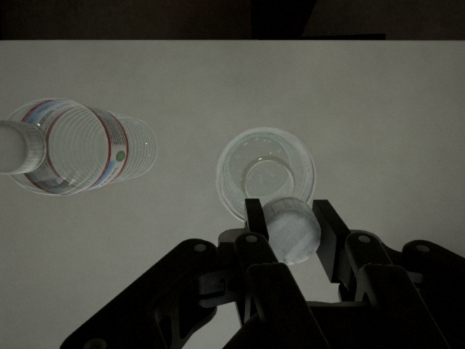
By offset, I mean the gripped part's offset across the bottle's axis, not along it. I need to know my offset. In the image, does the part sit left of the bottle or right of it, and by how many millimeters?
Right of it, 7.2 mm
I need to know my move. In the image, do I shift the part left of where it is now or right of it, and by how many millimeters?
Left of it, 7.2 mm
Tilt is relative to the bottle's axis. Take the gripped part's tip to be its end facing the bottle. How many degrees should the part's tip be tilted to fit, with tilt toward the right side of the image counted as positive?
4°
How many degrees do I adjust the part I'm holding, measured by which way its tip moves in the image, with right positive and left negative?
4°
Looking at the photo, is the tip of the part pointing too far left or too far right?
It's pointing too far left.
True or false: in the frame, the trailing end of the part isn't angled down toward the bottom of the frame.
False
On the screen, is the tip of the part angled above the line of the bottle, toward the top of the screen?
Yes
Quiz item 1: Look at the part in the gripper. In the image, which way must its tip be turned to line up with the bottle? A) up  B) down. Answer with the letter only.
B
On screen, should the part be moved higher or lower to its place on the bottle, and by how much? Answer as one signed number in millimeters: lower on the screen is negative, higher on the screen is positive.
+17.2 mm
